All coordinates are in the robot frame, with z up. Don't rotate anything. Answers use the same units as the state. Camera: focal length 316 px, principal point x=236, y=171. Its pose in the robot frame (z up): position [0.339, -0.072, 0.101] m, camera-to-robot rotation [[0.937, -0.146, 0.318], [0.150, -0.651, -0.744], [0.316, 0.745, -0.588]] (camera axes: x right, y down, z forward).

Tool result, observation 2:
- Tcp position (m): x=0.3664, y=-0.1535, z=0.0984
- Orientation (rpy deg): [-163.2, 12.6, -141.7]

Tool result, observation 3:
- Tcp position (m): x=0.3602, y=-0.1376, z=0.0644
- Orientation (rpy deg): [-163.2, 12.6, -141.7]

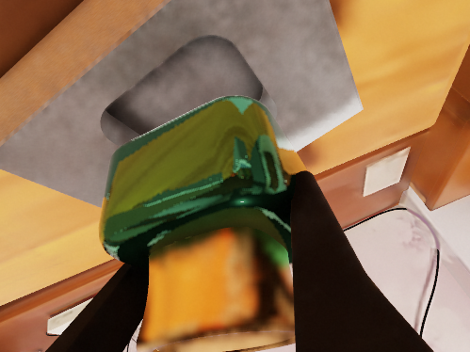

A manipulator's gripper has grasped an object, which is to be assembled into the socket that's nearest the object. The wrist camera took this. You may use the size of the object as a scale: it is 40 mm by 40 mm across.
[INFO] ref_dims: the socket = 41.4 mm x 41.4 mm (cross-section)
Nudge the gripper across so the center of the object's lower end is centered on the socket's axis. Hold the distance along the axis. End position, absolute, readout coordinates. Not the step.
x=0.3599, y=-0.1377, z=0.0644
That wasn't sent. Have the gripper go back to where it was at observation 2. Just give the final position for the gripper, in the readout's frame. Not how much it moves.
x=0.3664, y=-0.1535, z=0.0984
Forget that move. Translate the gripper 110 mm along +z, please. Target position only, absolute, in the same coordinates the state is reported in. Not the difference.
x=0.3602, y=-0.1376, z=0.1744
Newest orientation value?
[-163.2, 12.6, -141.7]
